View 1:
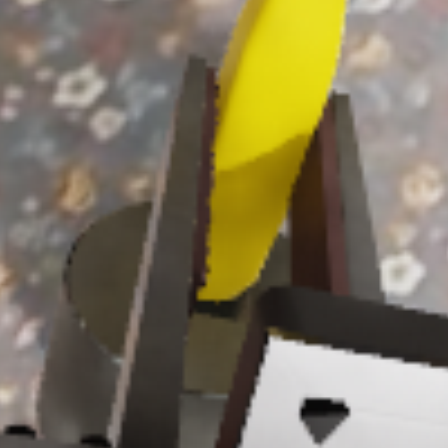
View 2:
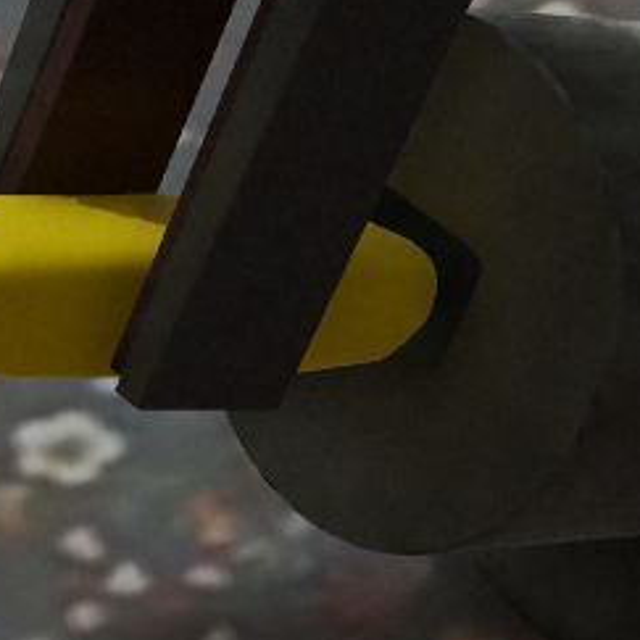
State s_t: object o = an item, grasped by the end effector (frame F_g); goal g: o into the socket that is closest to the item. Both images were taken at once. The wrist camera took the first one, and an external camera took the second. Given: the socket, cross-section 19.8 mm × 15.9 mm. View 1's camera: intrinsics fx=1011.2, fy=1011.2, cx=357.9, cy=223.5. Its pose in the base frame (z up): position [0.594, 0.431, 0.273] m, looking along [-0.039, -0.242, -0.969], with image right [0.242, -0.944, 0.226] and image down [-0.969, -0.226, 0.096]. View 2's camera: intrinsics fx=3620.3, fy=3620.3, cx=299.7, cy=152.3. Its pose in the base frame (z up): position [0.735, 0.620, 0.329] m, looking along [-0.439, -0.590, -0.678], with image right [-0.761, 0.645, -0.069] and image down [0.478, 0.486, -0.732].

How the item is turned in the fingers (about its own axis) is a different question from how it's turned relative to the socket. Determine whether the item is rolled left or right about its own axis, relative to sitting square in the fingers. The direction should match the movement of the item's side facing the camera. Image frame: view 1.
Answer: right
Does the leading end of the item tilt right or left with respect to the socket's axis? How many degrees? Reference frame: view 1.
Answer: 0°
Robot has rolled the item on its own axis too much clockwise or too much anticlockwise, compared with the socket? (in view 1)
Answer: anticlockwise
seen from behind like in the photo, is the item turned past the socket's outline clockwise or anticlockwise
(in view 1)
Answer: anticlockwise
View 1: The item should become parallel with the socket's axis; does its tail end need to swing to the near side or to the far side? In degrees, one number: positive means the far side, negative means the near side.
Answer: 0
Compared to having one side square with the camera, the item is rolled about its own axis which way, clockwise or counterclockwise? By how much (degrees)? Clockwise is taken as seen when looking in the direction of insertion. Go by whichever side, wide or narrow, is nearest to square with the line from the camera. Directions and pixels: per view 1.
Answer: counterclockwise, 18°
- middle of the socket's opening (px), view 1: (207, 288)
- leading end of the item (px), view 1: (207, 283)
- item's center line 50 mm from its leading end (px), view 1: (271, 89)
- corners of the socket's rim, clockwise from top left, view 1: (164, 253), (253, 273), (250, 324), (156, 304)
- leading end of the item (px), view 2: (389, 280)
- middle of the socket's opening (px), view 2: (396, 278)
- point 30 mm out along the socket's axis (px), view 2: (202, 278)
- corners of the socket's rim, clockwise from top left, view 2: (363, 167), (488, 260), (429, 391), (307, 295)
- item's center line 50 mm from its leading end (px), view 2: (51, 286)
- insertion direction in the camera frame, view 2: [0.66, 0.02, 0.75]
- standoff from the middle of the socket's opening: 1.3 mm
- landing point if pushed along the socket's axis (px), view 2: (397, 280)
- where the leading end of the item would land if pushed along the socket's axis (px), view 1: (206, 287)
